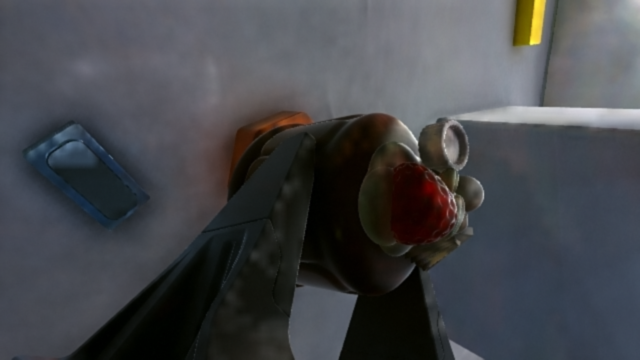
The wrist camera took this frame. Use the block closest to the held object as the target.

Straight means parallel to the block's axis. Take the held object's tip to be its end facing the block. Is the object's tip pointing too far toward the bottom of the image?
Yes

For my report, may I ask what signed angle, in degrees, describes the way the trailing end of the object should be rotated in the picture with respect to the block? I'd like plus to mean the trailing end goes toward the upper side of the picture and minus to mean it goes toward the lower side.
-14°

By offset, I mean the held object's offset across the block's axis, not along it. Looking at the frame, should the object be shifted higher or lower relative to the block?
Higher

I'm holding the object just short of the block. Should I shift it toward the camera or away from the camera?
I should shift it away from the camera.
